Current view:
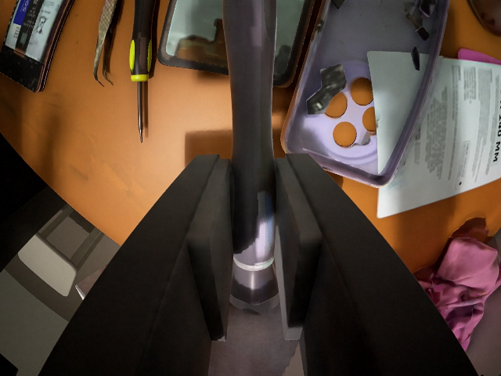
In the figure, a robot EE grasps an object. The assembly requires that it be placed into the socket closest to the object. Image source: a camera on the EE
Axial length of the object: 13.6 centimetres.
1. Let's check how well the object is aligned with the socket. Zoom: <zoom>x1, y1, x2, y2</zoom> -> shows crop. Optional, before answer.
<zoom>90, 80, 370, 360</zoom>
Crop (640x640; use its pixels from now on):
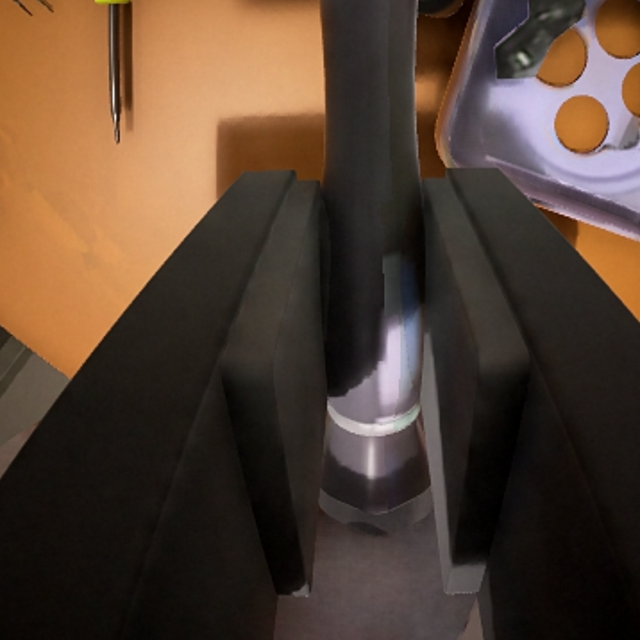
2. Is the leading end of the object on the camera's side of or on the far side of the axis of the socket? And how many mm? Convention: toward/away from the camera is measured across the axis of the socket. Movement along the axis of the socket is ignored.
camera's side, 0.5 mm
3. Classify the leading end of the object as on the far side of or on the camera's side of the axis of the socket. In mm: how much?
camera's side, 0.5 mm
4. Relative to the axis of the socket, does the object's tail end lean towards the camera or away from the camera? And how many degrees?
away, 1°
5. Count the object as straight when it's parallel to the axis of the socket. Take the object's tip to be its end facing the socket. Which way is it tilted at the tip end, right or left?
right
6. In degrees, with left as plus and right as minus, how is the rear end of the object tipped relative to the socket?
+8°
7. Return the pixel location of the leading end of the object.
(374, 474)
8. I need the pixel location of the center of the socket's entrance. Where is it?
(375, 485)
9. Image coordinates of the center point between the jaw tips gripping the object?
(372, 278)
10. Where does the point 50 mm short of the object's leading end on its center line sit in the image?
(370, 150)
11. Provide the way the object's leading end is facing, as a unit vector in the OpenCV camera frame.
[0.02, 0.91, 0.41]
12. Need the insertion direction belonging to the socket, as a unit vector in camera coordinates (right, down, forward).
[-0.11, 0.89, 0.45]
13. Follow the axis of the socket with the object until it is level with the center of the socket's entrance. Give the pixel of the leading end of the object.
(372, 487)
